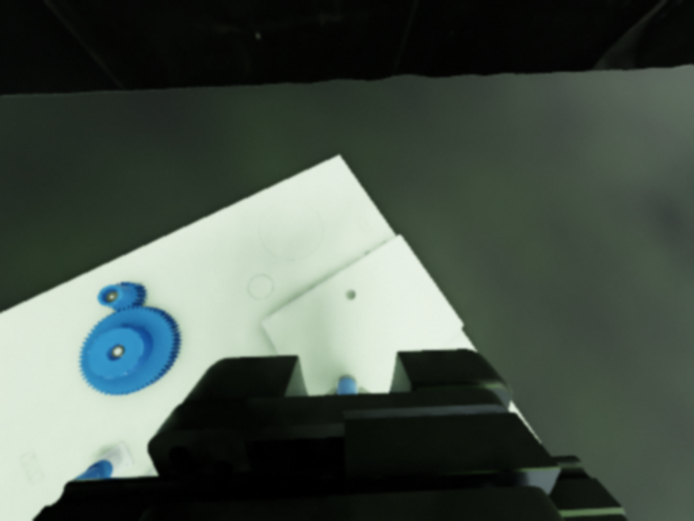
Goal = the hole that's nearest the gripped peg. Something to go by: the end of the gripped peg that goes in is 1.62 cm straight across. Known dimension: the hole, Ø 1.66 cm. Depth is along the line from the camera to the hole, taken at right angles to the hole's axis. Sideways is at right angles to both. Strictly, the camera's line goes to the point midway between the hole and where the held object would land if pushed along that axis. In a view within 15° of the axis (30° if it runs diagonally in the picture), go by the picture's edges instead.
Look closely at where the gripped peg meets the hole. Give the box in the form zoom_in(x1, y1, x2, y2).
zoom_in(280, 310, 420, 450)
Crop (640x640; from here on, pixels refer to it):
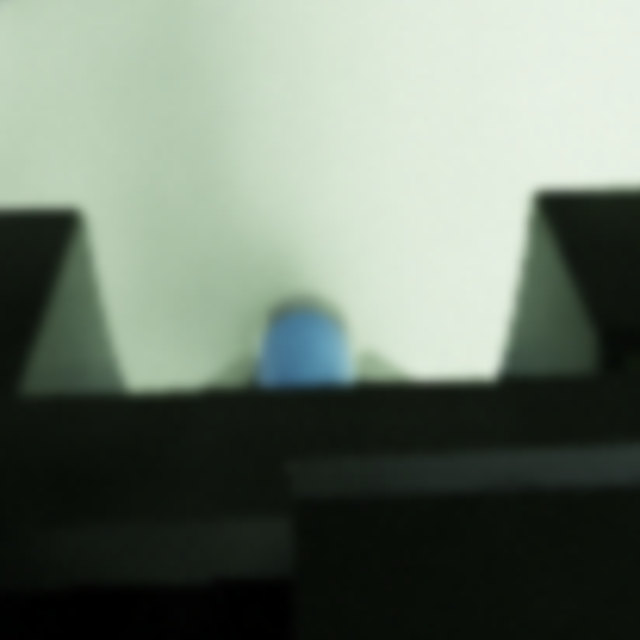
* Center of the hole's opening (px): (303, 345)
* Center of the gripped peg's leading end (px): (304, 358)
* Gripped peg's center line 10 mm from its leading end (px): (305, 381)
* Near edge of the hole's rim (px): (284, 299)
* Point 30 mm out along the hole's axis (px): (333, 416)
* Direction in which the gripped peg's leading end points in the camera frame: [-0.01, 0.22, 0.98]
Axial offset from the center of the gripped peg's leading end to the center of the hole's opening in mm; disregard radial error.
Can't tell exactly at this size: roughly 0 to 18 mm. A closer look would help.
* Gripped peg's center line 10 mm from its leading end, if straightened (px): (313, 380)
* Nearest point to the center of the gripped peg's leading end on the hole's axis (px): (308, 355)
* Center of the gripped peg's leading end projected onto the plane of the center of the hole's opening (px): (300, 348)
